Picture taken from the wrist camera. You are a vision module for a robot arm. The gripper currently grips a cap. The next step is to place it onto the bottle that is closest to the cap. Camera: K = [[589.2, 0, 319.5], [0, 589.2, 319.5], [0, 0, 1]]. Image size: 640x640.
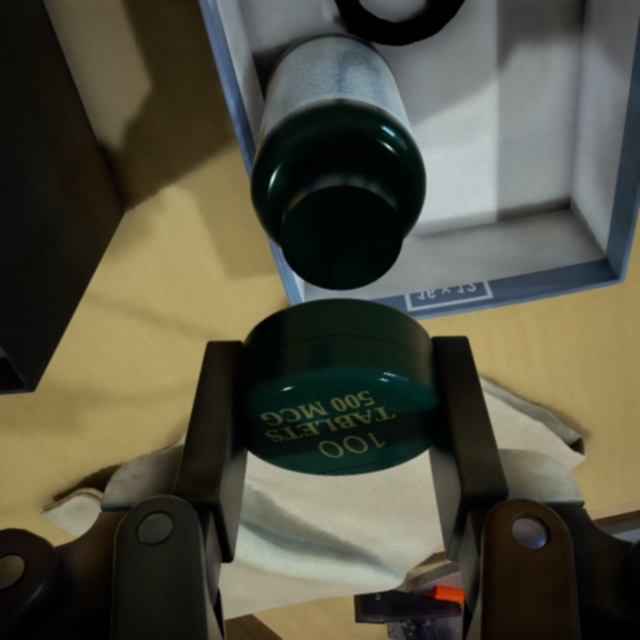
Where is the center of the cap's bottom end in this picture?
(336, 358)
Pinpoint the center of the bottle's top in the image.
(341, 241)
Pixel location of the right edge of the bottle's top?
(403, 237)
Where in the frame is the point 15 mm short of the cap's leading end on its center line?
(339, 422)
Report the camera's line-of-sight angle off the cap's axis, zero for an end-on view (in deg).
55°
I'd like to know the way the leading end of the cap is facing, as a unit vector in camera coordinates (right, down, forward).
[-0.01, -0.78, 0.62]
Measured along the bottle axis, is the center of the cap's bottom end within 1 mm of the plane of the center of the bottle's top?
No
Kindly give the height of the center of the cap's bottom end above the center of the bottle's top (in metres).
0.0390 m
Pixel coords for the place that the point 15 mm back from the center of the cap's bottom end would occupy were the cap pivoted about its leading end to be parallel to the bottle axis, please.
(339, 412)
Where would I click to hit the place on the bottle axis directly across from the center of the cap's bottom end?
(348, 343)
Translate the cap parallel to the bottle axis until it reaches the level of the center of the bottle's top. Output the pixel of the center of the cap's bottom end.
(332, 254)
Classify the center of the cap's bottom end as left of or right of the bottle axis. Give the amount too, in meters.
Left, 0.0027 m
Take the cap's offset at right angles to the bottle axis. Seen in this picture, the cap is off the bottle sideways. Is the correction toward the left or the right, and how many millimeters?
Toward the right, 2.7 mm
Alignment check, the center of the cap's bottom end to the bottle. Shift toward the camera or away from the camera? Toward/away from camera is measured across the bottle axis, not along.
Toward
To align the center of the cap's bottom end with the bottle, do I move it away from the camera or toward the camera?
Toward
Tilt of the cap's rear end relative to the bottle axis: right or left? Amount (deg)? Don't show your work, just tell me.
Left, 1°
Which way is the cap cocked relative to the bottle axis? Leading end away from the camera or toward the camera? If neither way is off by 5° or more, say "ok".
Toward
